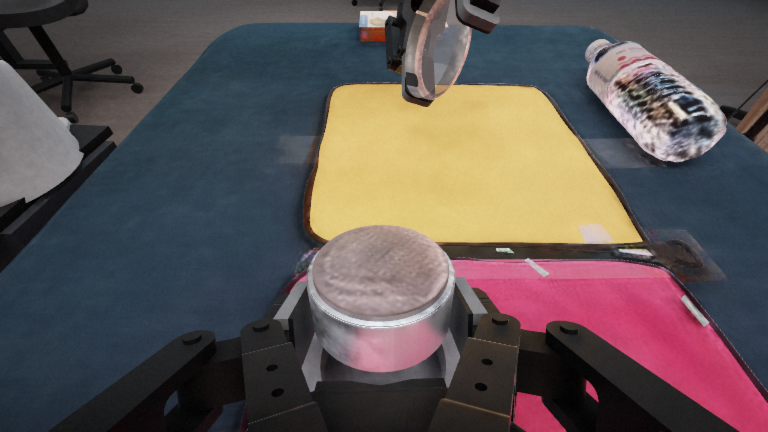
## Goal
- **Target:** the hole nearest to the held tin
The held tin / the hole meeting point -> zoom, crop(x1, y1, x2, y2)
crop(220, 122, 530, 432)
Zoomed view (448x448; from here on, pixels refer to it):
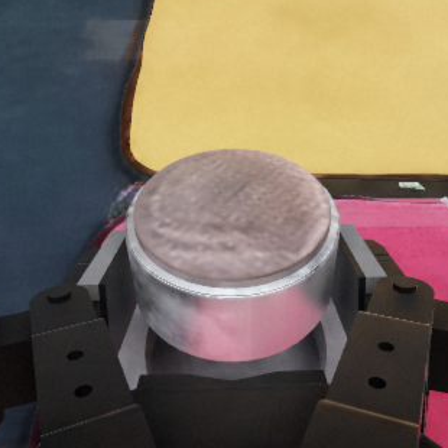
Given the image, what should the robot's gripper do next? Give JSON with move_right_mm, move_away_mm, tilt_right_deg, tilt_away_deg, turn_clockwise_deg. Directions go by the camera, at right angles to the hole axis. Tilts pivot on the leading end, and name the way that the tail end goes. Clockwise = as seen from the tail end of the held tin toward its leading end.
{"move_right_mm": 0.8, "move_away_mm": -5.0, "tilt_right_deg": 1, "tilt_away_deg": -13, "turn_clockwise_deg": 0}
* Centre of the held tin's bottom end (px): (233, 273)
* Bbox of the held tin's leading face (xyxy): [135, 209, 331, 363]
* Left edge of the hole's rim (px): (145, 342)
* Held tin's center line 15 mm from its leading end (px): (232, 237)
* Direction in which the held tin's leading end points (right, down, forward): [0.01, 0.84, 0.54]
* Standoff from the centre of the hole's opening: 39.1 mm
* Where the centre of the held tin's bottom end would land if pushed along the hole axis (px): (233, 328)
